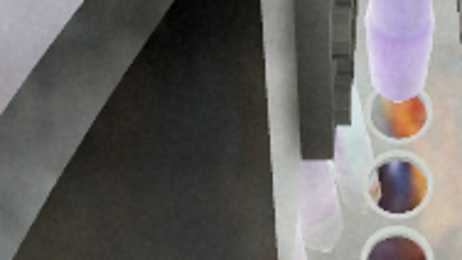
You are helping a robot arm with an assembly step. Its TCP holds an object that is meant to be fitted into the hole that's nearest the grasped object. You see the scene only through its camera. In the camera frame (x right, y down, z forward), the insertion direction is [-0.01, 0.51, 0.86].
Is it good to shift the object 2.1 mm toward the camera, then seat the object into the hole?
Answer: Not yet. Tilt the object's top 5.6 deg away from the camera, pivoting on its bottom. Then make that move, and guide it straight in.
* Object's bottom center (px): x=397, y=99
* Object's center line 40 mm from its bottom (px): x=399, y=28
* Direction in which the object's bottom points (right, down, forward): [-0.02, 0.43, 0.90]
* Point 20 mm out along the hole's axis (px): x=399, y=69
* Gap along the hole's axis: 0.7 mm
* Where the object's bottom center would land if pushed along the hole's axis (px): x=397, y=101
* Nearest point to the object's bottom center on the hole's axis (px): x=398, y=109
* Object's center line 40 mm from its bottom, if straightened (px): x=399, y=7
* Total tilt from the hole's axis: 5.6 deg
